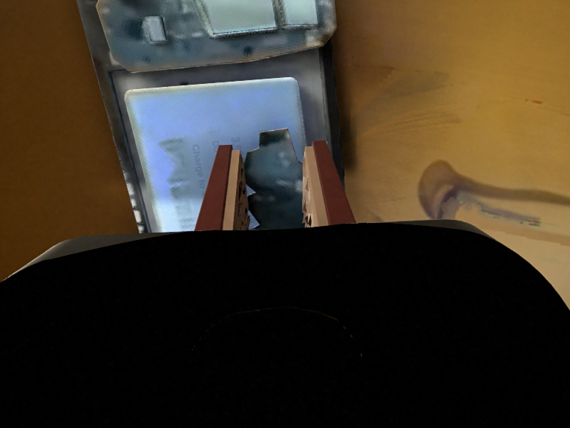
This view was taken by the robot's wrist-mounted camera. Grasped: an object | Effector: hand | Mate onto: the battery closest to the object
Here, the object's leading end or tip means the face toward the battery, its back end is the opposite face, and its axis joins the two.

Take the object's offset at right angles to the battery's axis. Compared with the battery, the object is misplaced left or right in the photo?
Right
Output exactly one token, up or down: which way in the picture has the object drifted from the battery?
down
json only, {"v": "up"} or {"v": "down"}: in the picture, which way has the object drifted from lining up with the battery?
{"v": "down"}
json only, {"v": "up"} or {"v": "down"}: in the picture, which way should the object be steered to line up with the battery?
{"v": "up"}
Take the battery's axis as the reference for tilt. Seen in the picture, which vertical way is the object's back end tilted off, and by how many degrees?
Up, 8°
